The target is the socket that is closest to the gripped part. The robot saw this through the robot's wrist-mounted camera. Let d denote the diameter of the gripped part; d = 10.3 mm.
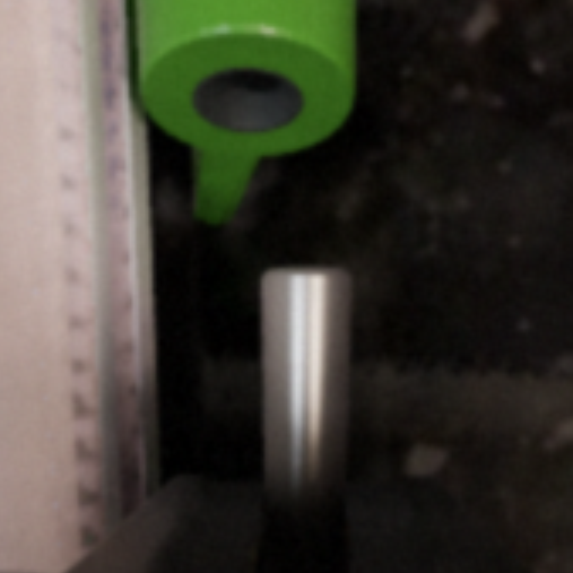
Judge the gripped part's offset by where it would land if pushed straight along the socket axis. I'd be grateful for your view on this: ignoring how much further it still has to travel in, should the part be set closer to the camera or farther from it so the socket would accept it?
farther
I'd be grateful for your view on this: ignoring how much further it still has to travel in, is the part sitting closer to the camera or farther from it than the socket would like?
closer
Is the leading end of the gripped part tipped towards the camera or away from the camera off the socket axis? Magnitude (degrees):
towards, 14°
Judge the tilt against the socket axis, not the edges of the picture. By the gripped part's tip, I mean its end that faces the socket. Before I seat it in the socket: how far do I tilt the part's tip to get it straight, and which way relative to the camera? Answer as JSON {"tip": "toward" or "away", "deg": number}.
{"tip": "away", "deg": 14}
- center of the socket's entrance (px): [248, 102]
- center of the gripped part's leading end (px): [307, 269]
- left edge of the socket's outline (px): [198, 102]
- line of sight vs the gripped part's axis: 85°
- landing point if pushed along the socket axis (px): [307, 92]
